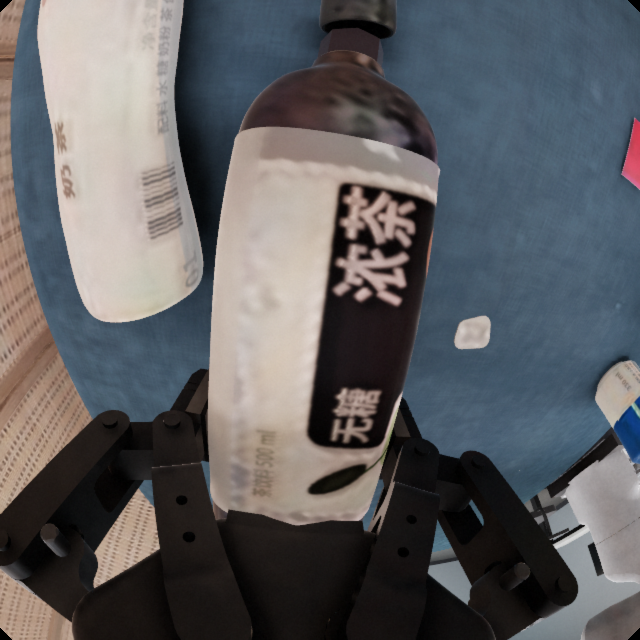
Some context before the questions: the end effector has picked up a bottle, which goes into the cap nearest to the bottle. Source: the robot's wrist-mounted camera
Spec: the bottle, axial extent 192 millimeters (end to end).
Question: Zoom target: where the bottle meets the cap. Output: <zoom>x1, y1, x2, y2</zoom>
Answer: <zoom>180, 0, 510, 330</zoom>
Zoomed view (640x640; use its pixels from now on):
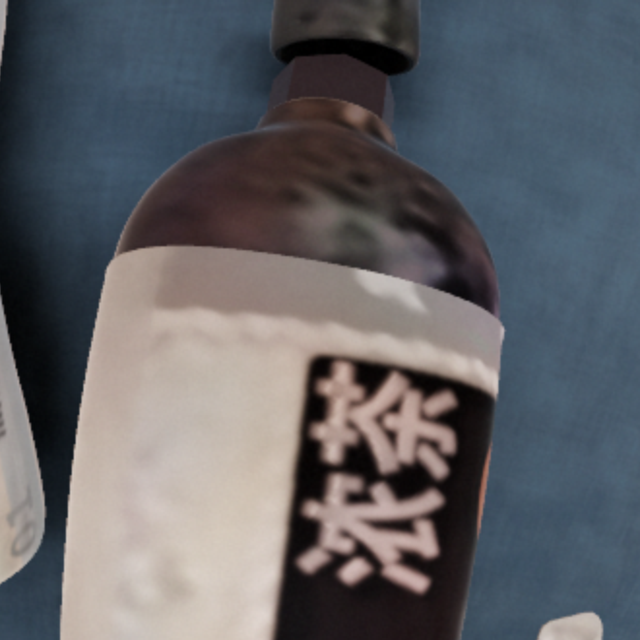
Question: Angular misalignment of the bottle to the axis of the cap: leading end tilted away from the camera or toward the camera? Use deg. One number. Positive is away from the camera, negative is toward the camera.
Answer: 24
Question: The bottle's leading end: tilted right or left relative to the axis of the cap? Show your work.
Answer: Leading end at (334, 89)
50 mm back along its center line: (299, 313)
If it were straight, that would be at (319, 326)
The difference has a component of 17.7 px left
At about 5.49 px/mm, that's 17.7 / 5.49 = 3.2 mm
Its rear end leans asin(3.2 / 50) = 4° that way, so its leading end points right
Answer: Right
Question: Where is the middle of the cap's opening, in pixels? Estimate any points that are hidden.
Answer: (344, 58)
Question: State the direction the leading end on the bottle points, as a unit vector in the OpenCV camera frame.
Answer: [0.14, -0.97, -0.20]
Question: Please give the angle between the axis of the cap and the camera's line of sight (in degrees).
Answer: 70°
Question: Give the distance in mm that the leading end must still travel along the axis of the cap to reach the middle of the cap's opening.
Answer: 7.3 mm
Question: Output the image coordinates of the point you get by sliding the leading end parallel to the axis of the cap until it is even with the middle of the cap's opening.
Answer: (336, 58)
